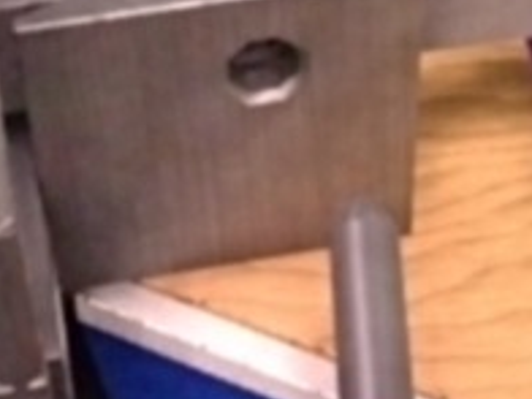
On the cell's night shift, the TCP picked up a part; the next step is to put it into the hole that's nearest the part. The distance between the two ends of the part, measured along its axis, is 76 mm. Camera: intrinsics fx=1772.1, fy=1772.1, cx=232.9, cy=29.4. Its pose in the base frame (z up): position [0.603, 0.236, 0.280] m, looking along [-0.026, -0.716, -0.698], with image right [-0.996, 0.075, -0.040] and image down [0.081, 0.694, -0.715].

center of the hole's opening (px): (265, 70)
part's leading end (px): (361, 206)
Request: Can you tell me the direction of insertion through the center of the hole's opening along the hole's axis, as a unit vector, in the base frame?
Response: [0.09, -1.00, 0.01]
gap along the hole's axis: 22.7 mm
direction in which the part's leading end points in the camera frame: [-0.01, -0.71, 0.70]
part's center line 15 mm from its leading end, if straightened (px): (390, 309)
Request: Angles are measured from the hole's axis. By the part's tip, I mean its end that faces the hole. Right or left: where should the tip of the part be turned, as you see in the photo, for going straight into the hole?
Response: left
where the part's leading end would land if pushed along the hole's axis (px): (322, 70)
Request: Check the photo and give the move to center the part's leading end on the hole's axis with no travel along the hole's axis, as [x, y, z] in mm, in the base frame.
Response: [7.1, 0.7, 1.4]
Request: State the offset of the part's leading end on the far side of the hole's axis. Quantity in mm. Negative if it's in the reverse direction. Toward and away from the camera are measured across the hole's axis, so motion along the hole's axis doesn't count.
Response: +2.6
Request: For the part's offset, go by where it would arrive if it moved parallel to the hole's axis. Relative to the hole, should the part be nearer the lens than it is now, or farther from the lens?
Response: Nearer
